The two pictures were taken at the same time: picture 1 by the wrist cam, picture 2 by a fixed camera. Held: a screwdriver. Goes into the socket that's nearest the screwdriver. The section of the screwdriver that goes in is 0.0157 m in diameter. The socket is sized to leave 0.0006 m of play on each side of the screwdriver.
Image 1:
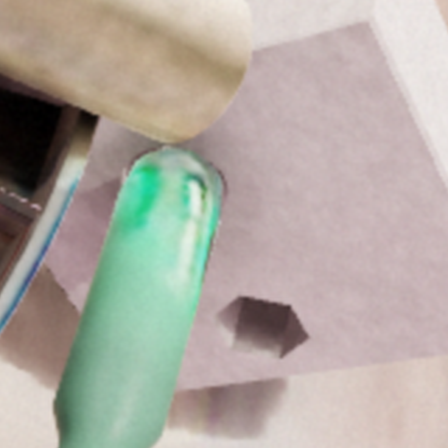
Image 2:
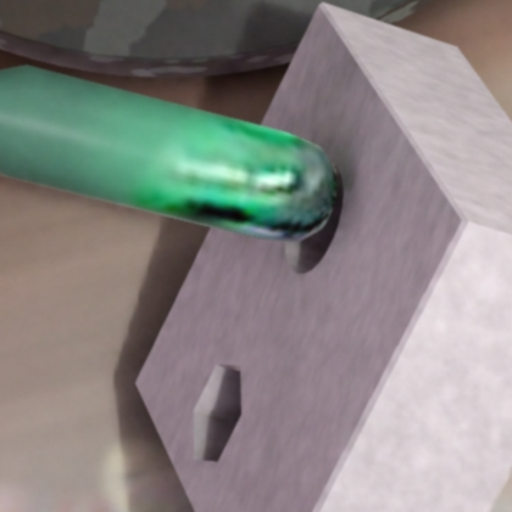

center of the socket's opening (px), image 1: (174, 186)
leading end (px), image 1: (180, 169)
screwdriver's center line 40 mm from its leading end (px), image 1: (120, 377)
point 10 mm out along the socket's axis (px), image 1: (161, 231)
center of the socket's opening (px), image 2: (313, 217)
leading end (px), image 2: (322, 198)
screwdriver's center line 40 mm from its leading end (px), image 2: (62, 133)
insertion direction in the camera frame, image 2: [0.85, 0.26, 0.45]
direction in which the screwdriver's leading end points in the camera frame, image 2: [0.89, 0.22, 0.39]
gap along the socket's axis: 2 mm
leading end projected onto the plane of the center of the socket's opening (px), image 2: (335, 201)
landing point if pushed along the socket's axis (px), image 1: (183, 160)
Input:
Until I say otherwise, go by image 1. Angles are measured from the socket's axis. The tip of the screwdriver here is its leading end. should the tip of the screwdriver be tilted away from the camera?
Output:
yes
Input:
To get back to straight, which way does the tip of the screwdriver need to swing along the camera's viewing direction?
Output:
Away from the camera
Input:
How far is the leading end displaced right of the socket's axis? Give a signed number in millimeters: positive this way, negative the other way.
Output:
0
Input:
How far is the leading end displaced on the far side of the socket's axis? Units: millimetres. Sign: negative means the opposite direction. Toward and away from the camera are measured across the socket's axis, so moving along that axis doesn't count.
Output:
-6
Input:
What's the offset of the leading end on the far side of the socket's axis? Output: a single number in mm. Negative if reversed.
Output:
-6
